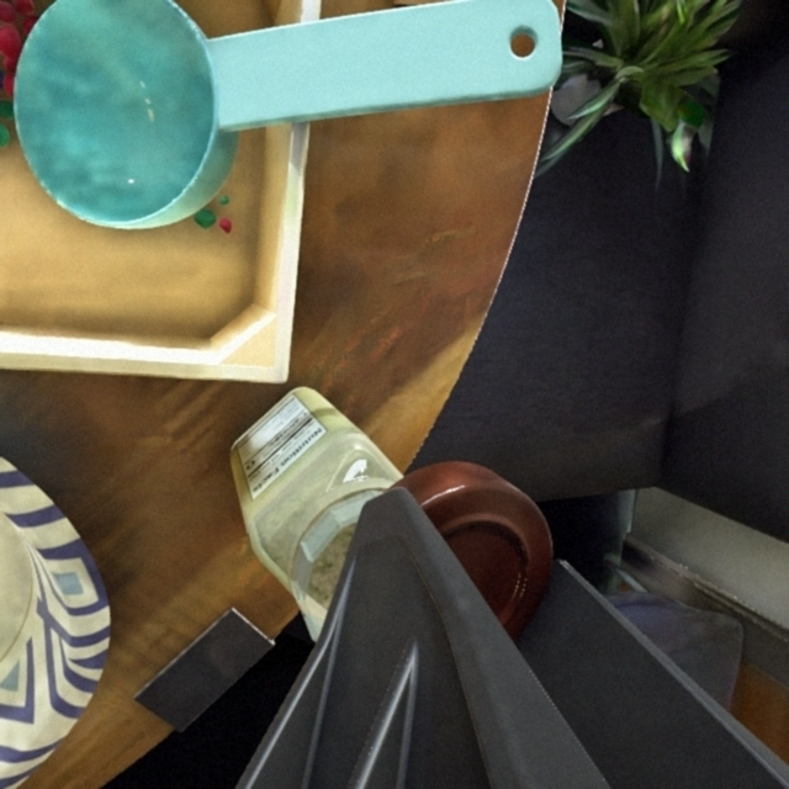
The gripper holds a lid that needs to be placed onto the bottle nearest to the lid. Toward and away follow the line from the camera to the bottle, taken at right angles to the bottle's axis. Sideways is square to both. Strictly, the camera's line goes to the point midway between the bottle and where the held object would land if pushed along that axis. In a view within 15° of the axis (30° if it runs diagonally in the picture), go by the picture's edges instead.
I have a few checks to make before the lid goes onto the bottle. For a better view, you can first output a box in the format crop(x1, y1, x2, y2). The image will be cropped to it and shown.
crop(250, 290, 660, 700)
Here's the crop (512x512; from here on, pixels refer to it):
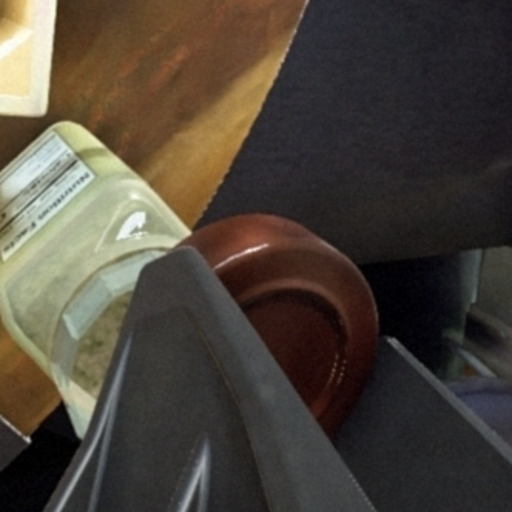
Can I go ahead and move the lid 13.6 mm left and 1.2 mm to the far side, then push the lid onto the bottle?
No. Swing the lid's back end 4 deg to the near side, pivoting on its leading end. Then make that move, and guide it straight on.
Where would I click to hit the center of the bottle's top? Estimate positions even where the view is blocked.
[166, 367]
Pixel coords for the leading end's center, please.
[235, 332]
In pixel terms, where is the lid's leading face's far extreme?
[288, 407]
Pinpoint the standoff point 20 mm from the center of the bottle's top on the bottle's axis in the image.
[207, 433]
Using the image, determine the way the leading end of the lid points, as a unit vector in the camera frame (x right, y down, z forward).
[-0.39, -0.24, 0.89]
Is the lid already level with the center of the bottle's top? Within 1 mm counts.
no
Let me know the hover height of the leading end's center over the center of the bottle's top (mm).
6.6
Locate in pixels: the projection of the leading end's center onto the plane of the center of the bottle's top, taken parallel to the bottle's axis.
[220, 316]
